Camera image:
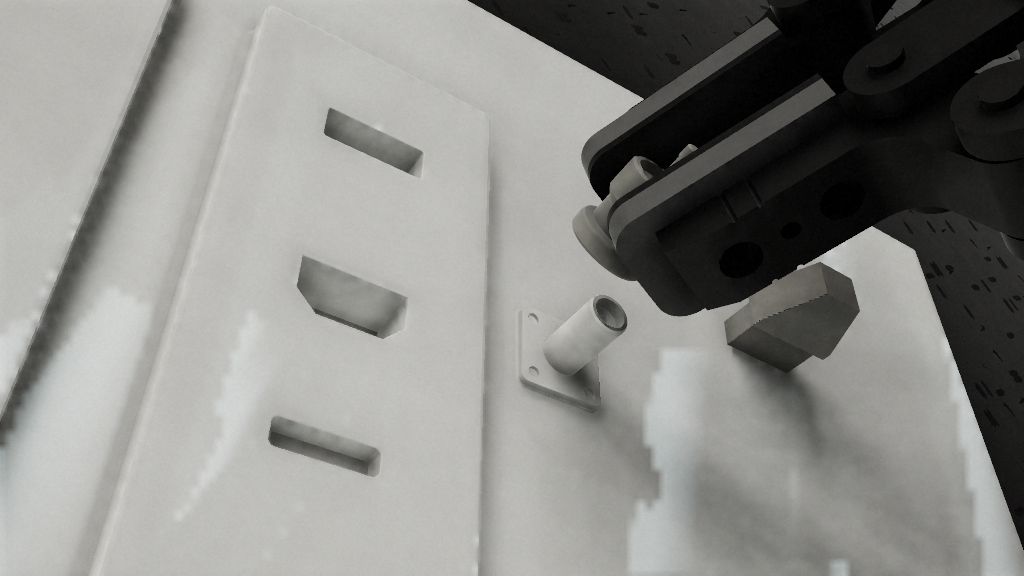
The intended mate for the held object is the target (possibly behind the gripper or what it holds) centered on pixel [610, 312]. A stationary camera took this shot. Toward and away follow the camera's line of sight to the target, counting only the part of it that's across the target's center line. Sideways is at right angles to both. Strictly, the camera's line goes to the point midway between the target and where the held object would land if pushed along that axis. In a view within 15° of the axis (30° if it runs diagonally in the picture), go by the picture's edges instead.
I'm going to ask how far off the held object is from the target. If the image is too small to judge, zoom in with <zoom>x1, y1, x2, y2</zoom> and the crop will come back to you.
<zoom>430, 160, 710, 440</zoom>
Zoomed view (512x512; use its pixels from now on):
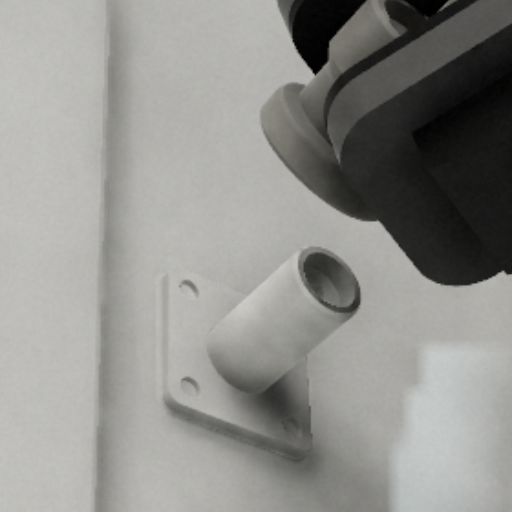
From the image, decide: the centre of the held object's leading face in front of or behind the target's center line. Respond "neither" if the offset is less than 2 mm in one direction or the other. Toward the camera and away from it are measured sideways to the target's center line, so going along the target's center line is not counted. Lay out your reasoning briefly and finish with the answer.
Leading end at (320, 164), target at (329, 279)
Gap along the axis ≈ 13.2 mm
Pushed straight on, it lands at (236, 244)
Its miss has a component of 45.4 px toward the viewer
Scale that way ≈ 6.29 px/mm
Offset = 45.4 / 6.29 = 7.2 mm
Final answer: in front
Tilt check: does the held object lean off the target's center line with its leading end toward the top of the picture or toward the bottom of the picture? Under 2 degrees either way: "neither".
down
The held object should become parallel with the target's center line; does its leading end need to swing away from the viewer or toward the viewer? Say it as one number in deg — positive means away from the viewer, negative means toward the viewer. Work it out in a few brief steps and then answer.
If it were straight, the held object would be seen about 56° from end-on
It's seen about 72° from end-on
Its rear end leans 72 - 56 = 16° away from the viewer, so its leading end points toward the viewer
Final answer: 16
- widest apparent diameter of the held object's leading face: 165 px
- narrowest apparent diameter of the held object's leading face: 53 px
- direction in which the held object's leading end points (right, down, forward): [-0.62, 0.68, 0.40]
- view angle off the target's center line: 54 degrees
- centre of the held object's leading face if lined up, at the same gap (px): (415, 203)
